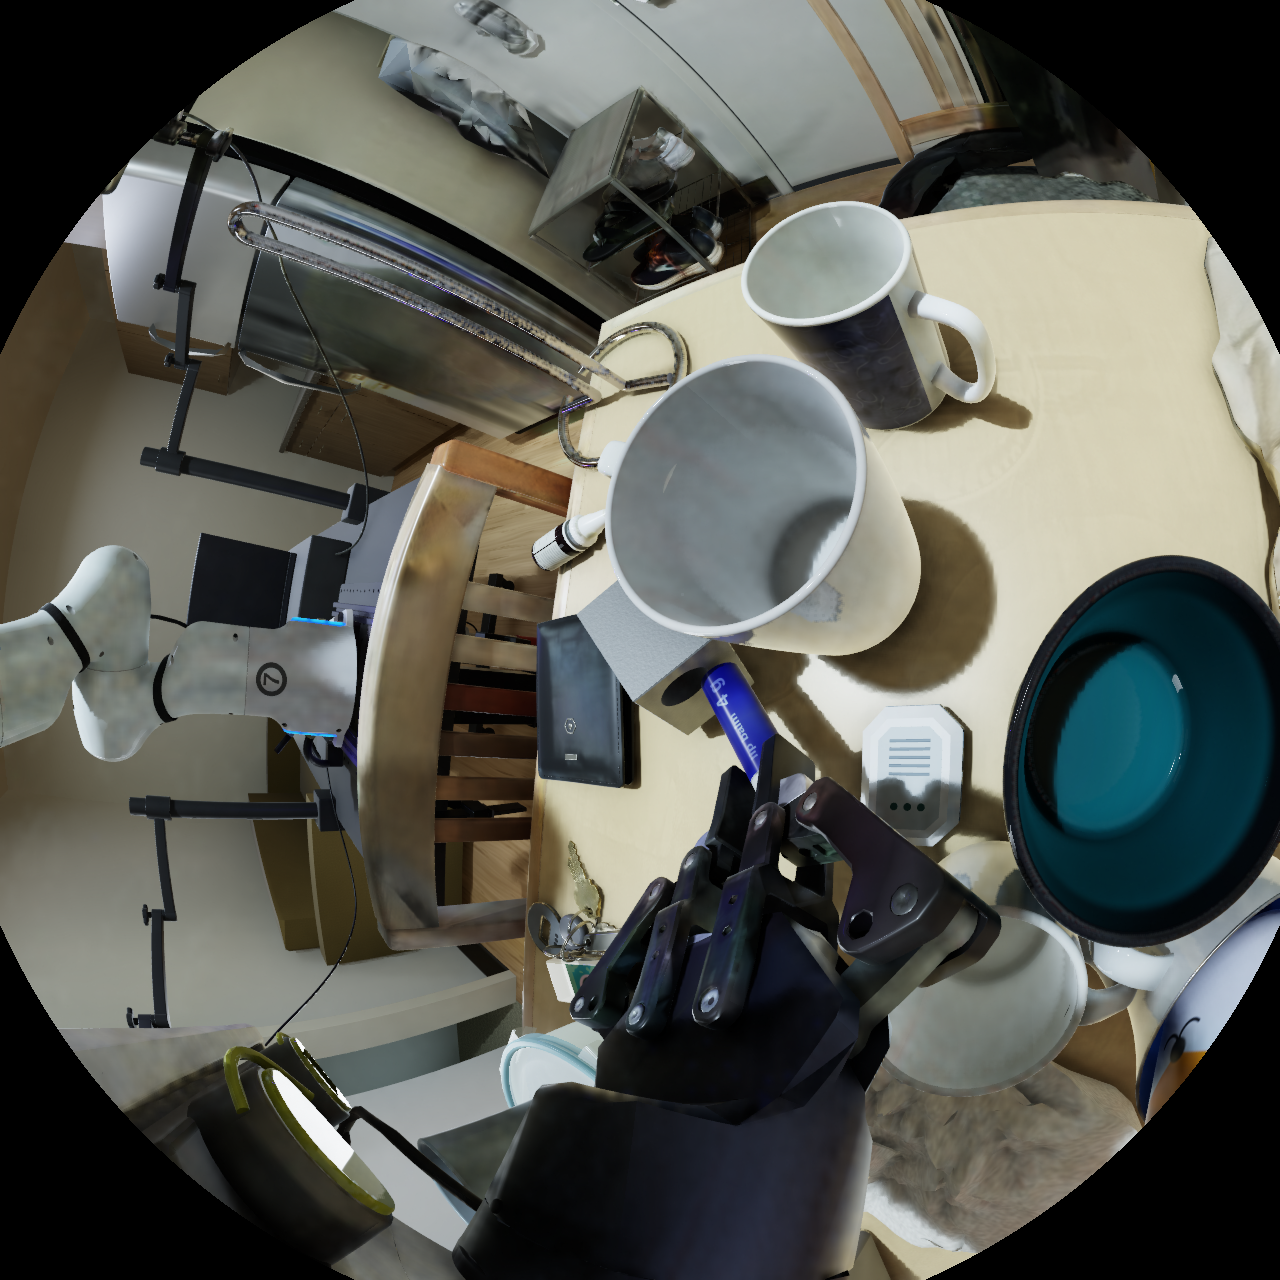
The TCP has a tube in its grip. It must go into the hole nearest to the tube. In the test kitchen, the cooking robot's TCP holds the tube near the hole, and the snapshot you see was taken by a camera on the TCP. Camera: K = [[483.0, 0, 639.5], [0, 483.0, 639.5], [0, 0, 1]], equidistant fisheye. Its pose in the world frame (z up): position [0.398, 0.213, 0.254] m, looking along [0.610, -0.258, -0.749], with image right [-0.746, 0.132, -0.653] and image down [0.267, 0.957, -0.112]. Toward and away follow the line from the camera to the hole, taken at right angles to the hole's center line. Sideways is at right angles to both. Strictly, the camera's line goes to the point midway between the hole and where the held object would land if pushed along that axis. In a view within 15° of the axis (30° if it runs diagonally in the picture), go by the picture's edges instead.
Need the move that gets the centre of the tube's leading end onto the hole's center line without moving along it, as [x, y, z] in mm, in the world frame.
[9.7, 5.8, 11.0]
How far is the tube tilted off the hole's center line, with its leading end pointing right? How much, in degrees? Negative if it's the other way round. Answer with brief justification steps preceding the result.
Leading end at (720, 677)
30 mm back along its center line: (749, 729)
If it were straight, that would be at (760, 728)
The difference has a component of 9.7 px left
At about 2.42 px/mm, that's 9.7 / 2.42 = 4.0 mm
Its rear end leans asin(4.0 / 30) = 8° that way, so its leading end points right
Answer: 8
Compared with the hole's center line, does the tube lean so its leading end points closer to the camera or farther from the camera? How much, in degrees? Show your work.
If it were straight, the tube would be seen about 67° from end-on
It's seen about 55° from end-on
Its rear end leans 67 - 55 = 12° closer to the camera, so its leading end points farther from the camera
Answer: farther, 12°
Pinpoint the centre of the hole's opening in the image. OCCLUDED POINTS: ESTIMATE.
(685, 687)
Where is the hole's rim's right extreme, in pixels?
(708, 669)
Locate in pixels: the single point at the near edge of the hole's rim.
(677, 677)
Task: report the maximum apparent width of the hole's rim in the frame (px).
57 px
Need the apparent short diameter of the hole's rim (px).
24 px
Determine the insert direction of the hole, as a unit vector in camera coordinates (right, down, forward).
[-0.50, -0.68, 0.53]
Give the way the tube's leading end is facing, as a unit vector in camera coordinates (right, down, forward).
[-0.30, -0.66, 0.69]
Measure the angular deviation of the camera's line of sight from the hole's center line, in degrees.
65°
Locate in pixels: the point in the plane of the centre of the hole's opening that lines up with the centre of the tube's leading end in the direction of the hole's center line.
(715, 670)
